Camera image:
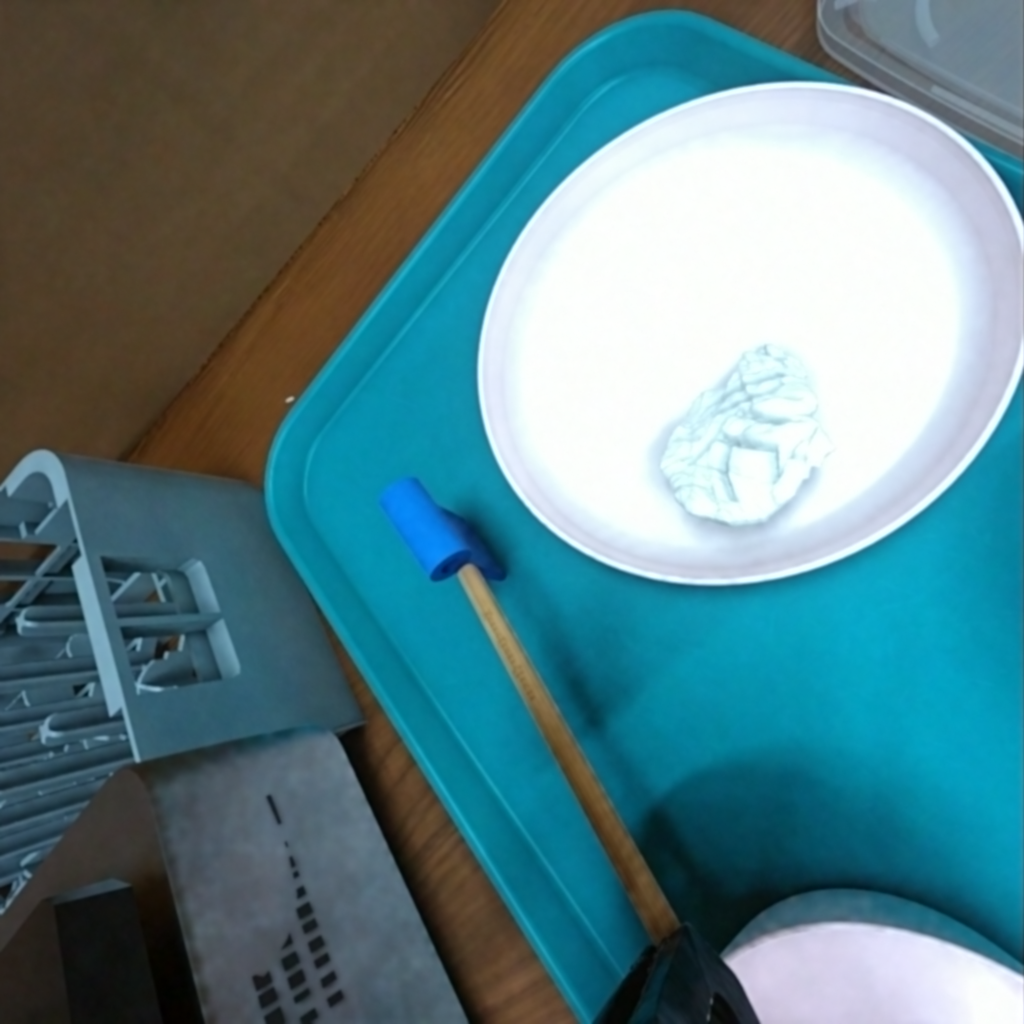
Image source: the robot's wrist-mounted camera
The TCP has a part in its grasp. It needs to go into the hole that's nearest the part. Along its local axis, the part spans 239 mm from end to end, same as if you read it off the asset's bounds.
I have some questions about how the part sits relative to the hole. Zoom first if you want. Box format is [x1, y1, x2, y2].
[410, 530, 510, 630]
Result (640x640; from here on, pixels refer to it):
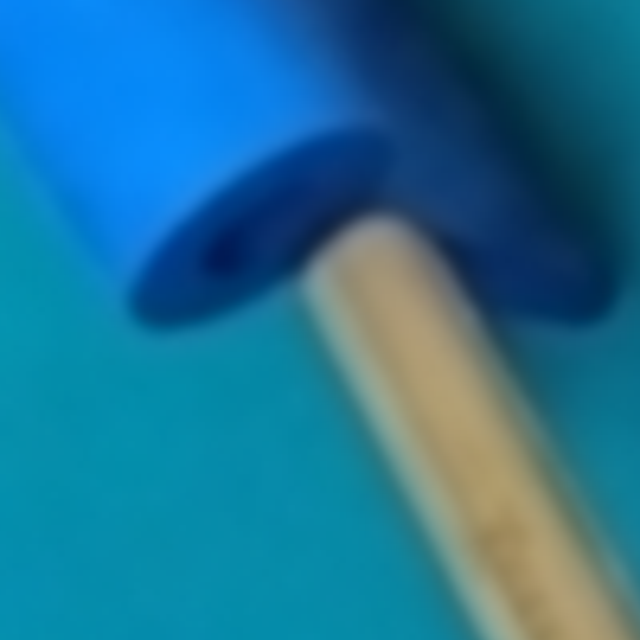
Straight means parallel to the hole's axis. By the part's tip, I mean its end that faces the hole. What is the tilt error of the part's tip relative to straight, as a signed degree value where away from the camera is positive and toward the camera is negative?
+17°
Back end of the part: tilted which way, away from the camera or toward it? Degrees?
Toward the camera, 17°
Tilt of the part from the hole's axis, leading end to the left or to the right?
right
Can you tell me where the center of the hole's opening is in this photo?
[263, 229]
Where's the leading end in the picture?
[362, 256]
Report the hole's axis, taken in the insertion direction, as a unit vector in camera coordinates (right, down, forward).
[-0.58, -0.72, 0.39]
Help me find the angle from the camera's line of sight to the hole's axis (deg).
68°
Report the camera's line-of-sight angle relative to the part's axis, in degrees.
52°
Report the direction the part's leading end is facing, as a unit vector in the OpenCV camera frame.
[-0.43, -0.62, 0.65]
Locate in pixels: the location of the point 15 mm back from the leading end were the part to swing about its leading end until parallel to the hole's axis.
[511, 462]
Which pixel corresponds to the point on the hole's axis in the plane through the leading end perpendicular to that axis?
[296, 276]
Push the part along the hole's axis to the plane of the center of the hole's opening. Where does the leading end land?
[330, 210]
